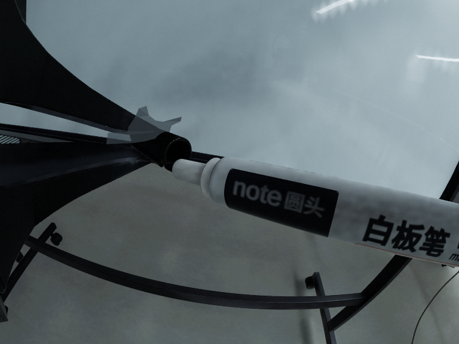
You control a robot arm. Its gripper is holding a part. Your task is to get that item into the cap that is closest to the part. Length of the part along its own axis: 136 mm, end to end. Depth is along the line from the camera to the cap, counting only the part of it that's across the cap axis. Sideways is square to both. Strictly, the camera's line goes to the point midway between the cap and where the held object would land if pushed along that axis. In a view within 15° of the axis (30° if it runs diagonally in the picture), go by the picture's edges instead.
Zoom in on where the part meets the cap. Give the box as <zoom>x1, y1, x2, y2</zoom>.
<zoom>120, 120, 250, 250</zoom>
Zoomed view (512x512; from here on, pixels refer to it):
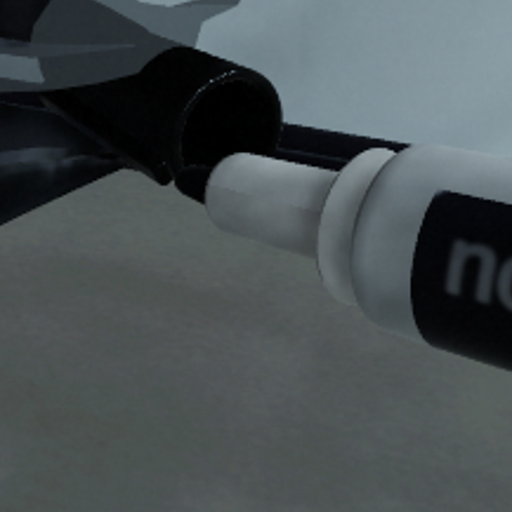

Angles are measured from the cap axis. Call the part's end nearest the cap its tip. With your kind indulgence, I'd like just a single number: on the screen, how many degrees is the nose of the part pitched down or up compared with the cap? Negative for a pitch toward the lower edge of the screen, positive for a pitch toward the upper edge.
-12°

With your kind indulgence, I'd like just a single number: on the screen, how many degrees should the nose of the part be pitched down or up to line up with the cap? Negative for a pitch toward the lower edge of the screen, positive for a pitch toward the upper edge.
+12°

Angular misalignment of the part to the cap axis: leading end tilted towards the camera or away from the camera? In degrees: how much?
2 degrees towards

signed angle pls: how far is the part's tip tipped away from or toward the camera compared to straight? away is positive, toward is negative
-2°

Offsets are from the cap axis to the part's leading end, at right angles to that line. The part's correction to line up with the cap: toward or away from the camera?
Away

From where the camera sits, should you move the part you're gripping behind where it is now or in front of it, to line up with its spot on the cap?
Behind

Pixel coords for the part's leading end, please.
[178, 177]

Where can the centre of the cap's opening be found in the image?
[230, 135]

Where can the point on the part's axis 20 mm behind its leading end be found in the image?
[340, 219]

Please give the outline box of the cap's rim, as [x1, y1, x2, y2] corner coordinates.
[182, 81, 274, 188]

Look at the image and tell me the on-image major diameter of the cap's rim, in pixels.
113

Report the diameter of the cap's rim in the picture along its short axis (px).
84

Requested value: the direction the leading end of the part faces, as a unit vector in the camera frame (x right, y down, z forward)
[-0.84, -0.19, 0.51]

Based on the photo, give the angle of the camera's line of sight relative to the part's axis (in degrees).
42

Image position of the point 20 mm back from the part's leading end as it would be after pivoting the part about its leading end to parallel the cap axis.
[314, 265]

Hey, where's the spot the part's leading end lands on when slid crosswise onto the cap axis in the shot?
[246, 144]

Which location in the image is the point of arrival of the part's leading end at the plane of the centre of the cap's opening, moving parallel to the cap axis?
[163, 168]
